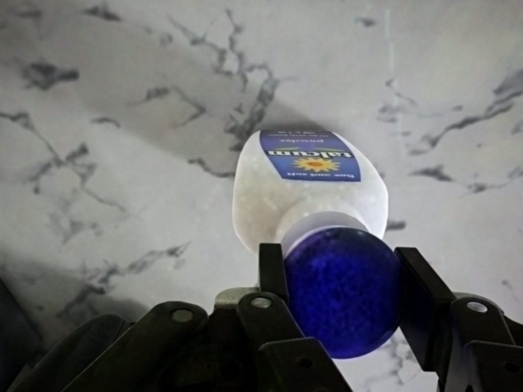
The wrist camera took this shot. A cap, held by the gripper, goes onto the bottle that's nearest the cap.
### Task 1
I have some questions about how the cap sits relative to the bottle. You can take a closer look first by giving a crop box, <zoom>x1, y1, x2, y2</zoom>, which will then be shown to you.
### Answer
<zoom>230, 180, 440, 390</zoom>
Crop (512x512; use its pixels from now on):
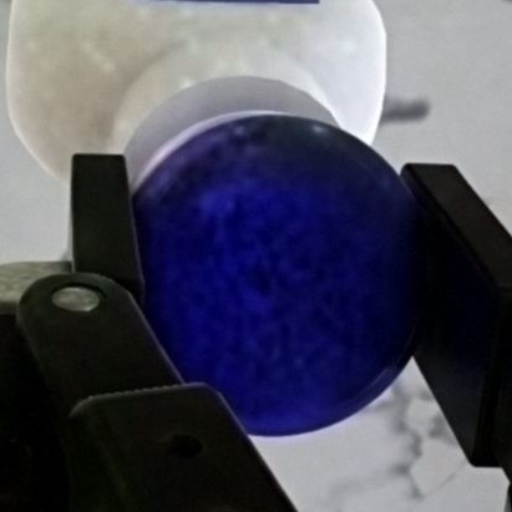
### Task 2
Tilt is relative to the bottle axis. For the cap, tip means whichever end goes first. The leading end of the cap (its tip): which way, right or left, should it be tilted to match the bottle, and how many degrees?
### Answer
Right, 7°
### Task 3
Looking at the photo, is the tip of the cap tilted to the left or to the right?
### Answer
To the left.
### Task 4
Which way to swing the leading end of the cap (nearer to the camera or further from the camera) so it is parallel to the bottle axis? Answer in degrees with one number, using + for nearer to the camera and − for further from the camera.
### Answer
18
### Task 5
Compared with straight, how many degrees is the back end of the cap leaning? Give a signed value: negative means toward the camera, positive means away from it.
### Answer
-18°
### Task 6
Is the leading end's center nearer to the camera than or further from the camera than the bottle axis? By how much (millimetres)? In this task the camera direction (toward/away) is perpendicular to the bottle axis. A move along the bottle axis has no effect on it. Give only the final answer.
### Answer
further, 0.5 mm
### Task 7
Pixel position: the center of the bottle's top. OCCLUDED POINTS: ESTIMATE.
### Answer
[235, 189]
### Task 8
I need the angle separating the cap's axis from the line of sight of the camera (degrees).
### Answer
13°
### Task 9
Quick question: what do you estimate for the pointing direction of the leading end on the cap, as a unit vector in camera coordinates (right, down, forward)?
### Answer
[-0.04, 0.02, 1.00]
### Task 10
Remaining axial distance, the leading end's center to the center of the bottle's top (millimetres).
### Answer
20.6 mm
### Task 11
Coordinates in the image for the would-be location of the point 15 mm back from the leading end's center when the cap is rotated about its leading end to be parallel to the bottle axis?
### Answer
[275, 316]
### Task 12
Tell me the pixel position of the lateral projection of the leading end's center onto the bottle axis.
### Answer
[258, 254]
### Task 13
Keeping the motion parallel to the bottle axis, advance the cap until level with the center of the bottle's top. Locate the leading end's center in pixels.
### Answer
[233, 193]
